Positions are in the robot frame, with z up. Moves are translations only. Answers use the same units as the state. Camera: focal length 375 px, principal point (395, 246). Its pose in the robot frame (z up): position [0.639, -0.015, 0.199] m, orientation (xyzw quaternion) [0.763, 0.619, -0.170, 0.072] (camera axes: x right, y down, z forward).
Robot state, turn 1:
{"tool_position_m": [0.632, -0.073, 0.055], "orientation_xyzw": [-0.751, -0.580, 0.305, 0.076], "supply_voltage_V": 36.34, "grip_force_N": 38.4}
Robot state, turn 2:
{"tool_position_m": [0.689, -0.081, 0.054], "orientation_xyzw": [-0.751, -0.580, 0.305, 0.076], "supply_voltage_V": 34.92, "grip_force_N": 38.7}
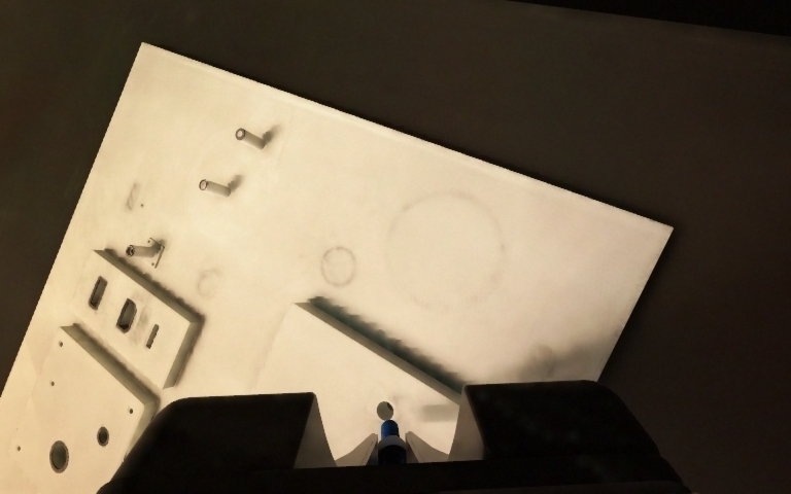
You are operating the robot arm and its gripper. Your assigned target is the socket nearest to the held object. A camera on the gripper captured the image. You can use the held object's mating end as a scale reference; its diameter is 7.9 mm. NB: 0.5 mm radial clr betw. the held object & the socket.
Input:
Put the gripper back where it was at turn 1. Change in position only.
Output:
[-0.057, 0.008, 0.001]
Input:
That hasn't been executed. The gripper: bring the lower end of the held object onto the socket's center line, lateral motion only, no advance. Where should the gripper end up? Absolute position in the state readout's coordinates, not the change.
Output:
[0.685, -0.088, 0.054]
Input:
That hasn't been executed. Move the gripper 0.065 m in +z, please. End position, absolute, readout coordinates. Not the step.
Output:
[0.689, -0.081, 0.119]
